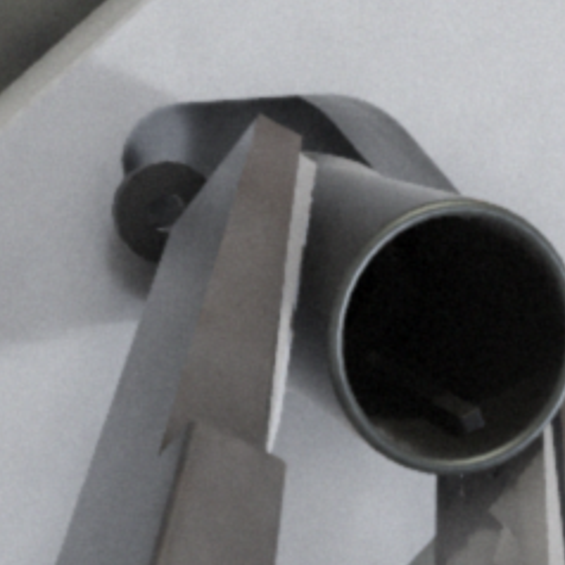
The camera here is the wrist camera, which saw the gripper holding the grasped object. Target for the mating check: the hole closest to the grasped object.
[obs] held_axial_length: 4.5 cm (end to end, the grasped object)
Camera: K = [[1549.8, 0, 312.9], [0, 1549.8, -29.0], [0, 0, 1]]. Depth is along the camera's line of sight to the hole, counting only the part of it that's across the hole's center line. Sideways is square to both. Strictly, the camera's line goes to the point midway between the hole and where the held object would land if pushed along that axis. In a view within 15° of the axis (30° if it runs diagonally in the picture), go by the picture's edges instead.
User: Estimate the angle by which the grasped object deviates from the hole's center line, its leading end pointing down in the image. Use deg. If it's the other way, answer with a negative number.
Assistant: 0.1
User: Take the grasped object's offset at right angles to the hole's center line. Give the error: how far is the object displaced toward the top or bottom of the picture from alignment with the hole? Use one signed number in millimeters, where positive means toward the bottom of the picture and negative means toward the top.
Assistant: +6 mm
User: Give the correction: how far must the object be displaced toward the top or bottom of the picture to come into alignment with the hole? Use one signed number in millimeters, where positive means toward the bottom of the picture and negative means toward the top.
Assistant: -6 mm
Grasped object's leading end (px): (297, 264)
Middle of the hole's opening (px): (320, 215)
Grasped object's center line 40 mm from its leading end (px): (436, 327)
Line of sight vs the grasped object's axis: 17.8 deg
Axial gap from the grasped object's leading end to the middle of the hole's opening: 0.0 cm
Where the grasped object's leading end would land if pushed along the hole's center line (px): (296, 264)
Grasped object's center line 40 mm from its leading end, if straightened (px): (435, 327)
